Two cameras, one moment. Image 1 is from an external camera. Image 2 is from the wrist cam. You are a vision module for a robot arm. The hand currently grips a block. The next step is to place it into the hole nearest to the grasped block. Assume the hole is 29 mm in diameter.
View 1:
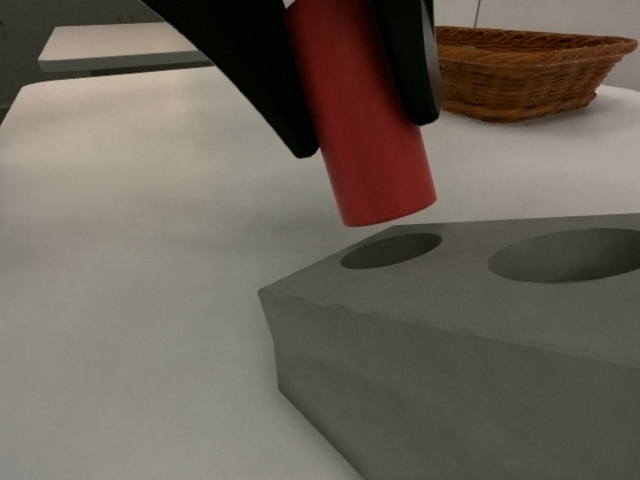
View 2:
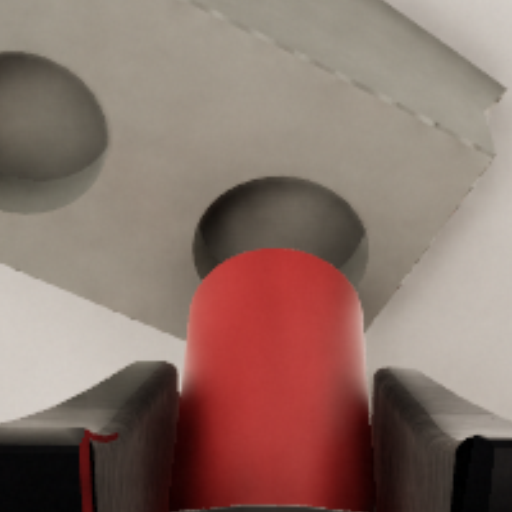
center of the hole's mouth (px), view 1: (389, 249)
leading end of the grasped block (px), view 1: (389, 212)
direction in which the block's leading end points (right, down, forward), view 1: [0.29, 0.94, 0.19]
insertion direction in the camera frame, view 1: [0.28, 0.94, 0.19]
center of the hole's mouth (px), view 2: (280, 252)
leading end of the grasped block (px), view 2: (275, 318)
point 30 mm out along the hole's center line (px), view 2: (275, 367)
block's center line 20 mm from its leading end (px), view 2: (274, 399)
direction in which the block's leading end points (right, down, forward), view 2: [-0.03, -0.66, 0.75]
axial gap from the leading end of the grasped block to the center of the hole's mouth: 9.3 mm
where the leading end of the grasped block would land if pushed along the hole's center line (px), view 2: (277, 285)
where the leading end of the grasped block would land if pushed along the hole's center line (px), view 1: (396, 242)
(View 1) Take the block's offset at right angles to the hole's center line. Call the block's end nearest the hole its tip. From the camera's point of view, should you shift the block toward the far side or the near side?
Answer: The near side
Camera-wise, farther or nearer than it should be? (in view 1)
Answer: Farther
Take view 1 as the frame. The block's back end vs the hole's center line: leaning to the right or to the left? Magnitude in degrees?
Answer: 1° left
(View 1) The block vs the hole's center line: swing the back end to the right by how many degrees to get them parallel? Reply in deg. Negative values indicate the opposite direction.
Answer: +1
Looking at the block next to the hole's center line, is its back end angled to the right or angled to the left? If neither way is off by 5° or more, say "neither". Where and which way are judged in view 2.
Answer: neither
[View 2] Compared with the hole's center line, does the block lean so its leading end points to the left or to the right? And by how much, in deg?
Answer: 1° left
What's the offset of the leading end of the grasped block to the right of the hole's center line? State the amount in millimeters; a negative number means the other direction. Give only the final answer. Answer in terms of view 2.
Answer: -0.3
